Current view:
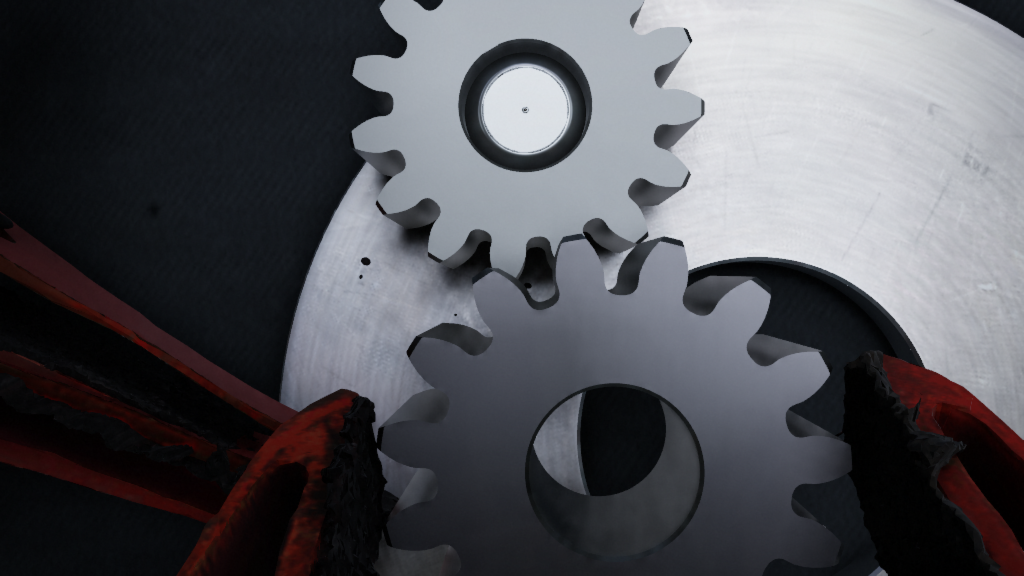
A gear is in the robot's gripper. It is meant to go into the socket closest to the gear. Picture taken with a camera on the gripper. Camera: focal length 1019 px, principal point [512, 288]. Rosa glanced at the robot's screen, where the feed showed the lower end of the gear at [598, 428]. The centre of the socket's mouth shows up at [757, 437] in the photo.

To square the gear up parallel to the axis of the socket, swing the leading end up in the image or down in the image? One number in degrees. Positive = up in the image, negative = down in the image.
-1

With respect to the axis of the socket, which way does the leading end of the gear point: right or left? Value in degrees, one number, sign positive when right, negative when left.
1

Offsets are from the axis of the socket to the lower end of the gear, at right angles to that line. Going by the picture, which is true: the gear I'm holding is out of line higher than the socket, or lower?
higher

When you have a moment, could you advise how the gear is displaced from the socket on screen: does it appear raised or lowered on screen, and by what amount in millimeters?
Raised, 5.1 mm

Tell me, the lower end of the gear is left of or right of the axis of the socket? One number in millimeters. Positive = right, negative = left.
-24.9
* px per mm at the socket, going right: 7.0
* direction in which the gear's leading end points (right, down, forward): [0.03, -0.02, 1.00]
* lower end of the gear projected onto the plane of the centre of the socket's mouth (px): [582, 401]
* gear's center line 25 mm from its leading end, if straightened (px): [619, 465]
